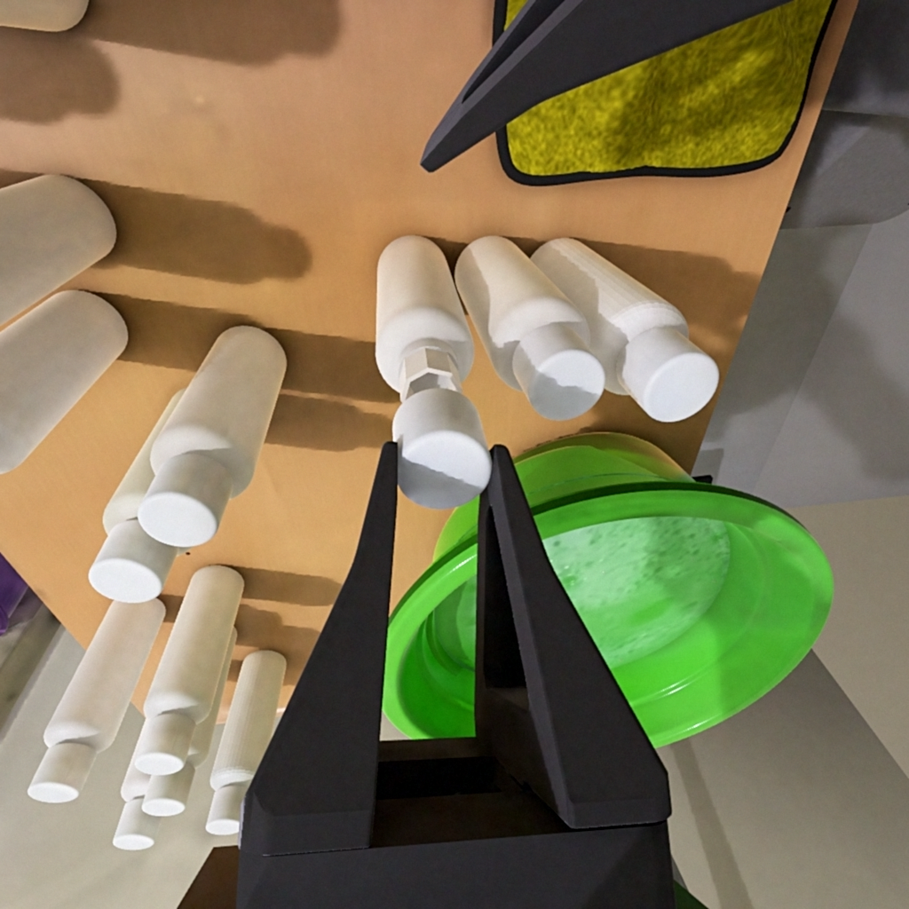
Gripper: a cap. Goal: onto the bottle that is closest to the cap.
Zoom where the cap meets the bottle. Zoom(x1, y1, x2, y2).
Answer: zoom(310, 310, 520, 520)
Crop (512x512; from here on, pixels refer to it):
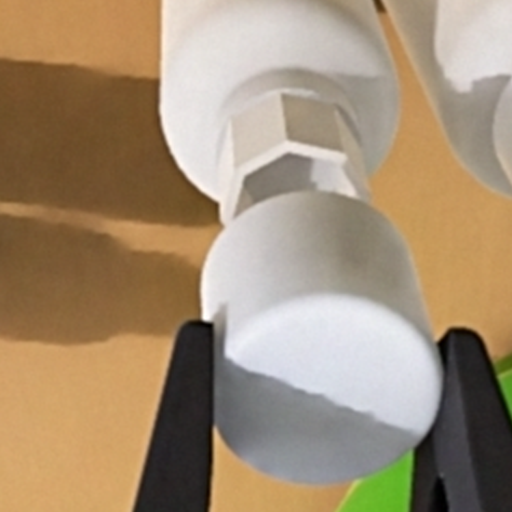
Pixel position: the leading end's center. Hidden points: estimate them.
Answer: (308, 283)
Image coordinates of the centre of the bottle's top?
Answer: (297, 209)
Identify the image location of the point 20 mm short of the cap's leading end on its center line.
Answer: (325, 384)
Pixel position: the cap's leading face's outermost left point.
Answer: (203, 299)
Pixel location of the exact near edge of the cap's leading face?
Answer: (294, 189)
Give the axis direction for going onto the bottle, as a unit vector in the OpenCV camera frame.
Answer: [-0.11, -0.61, 0.79]
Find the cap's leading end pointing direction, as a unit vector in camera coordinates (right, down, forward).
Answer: [-0.12, -0.58, 0.81]
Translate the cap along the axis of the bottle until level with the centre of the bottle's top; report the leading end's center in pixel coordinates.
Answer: (295, 199)
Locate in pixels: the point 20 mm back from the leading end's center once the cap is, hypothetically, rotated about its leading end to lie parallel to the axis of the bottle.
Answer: (325, 389)
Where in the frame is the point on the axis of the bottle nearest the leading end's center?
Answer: (310, 295)
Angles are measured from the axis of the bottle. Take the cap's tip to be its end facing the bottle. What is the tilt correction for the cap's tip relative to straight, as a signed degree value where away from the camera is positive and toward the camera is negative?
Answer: -2°
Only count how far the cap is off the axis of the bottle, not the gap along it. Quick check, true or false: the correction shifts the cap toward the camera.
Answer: False
